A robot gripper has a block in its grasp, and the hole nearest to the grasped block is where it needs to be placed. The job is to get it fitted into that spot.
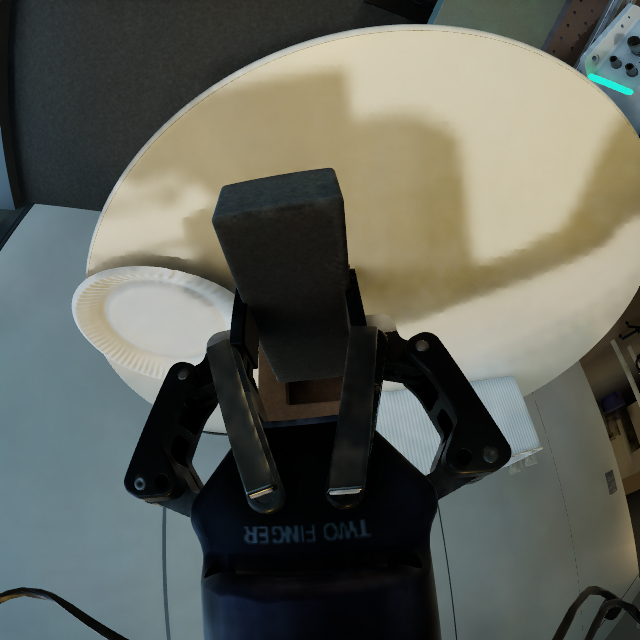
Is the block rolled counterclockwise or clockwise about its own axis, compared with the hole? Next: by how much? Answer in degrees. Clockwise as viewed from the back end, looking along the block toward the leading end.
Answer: Counterclockwise, 1°

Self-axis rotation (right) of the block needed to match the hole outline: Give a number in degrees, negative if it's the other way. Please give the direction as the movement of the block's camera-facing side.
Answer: -1

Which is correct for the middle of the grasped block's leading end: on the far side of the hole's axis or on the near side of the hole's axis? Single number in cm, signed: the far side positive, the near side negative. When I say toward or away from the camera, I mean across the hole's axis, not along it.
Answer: 0.23

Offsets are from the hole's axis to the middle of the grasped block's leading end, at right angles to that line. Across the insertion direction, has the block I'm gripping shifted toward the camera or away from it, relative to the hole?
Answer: It has shifted away from the camera.

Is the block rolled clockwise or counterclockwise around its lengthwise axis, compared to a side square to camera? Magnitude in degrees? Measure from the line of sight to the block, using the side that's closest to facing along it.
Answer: Clockwise, 6°

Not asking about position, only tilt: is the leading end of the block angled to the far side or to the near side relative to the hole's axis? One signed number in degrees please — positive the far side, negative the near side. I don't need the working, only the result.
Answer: -3

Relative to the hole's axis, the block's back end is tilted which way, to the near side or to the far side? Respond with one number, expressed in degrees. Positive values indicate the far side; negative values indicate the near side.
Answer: 3
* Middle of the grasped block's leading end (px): [314, 361]
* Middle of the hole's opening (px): [320, 382]
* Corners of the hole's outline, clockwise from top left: [284, 367], [352, 360], [358, 398], [285, 406]
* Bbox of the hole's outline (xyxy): [284, 360, 358, 406]
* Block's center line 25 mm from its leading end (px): [309, 340]
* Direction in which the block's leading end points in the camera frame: [0.10, 0.62, 0.78]
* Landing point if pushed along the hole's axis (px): [318, 380]
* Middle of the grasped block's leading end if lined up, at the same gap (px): [316, 364]
